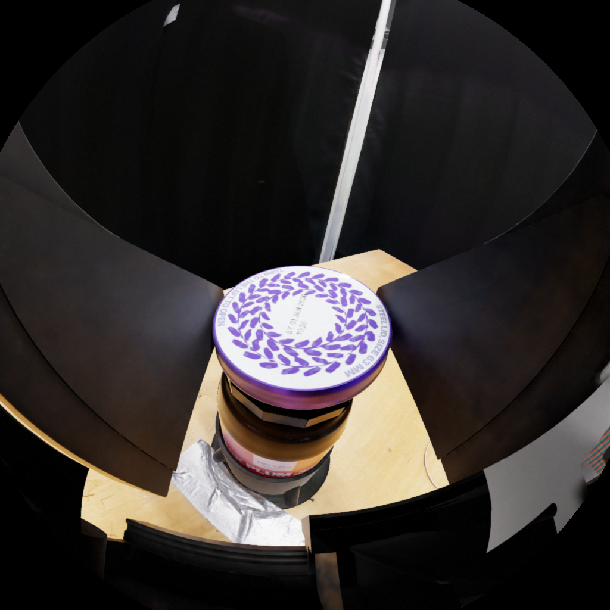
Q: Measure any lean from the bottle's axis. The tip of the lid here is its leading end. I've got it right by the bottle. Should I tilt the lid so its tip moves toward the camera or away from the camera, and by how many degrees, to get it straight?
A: Tip toward the camera, 6°
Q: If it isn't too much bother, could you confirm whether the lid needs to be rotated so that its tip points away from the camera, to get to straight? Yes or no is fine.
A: No
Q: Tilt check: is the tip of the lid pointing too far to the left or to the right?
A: right
